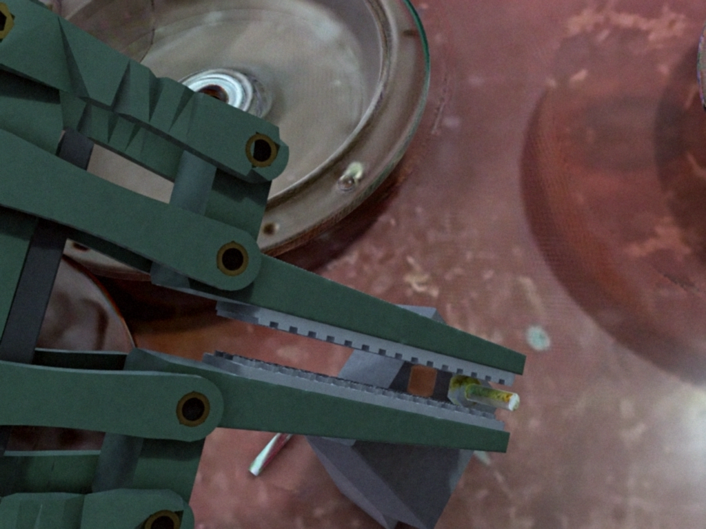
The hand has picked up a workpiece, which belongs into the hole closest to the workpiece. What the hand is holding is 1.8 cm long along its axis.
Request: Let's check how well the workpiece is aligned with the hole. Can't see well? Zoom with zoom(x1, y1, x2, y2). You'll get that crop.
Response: zoom(410, 300, 590, 480)
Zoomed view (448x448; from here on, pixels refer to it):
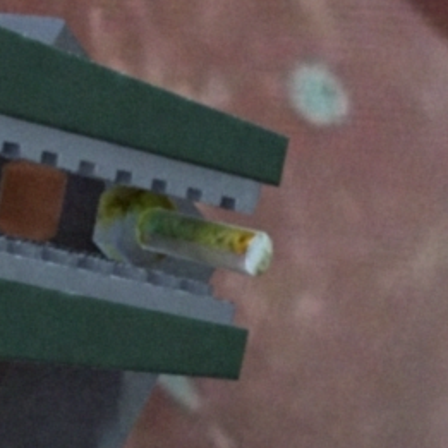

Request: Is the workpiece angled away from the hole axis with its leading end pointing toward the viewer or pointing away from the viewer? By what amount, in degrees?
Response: away, 5 degrees

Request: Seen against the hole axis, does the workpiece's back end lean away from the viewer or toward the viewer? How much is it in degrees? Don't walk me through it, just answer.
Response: toward, 5 degrees

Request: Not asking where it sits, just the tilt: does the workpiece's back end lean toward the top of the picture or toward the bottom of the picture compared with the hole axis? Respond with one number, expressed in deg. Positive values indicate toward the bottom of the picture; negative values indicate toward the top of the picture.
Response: 0

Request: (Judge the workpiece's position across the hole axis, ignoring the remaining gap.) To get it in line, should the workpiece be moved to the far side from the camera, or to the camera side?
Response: To the camera side, 0.6 mm.

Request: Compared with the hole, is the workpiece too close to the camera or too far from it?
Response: Too far
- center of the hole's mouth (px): (30, 200)
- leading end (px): (121, 221)
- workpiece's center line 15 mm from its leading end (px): (240, 243)
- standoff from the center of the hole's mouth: 11.5 mm
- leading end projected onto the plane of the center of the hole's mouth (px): (33, 204)
